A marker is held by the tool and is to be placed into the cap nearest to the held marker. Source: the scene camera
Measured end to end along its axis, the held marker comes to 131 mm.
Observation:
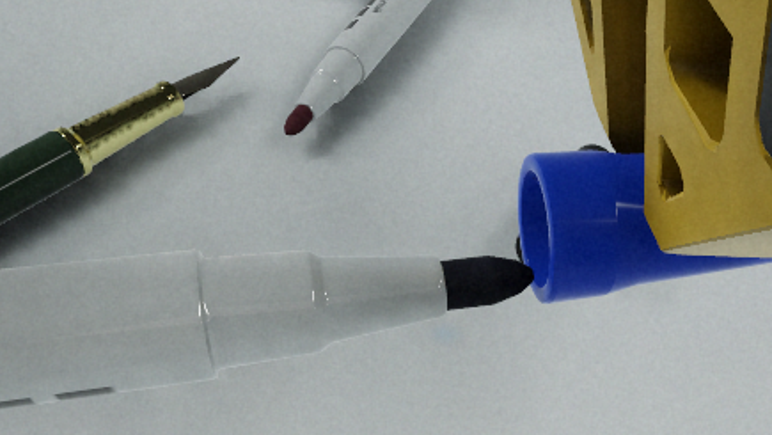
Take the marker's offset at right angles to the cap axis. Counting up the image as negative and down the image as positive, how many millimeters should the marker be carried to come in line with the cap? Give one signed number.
-4.1 mm
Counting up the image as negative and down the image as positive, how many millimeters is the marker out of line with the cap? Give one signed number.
+4.1 mm
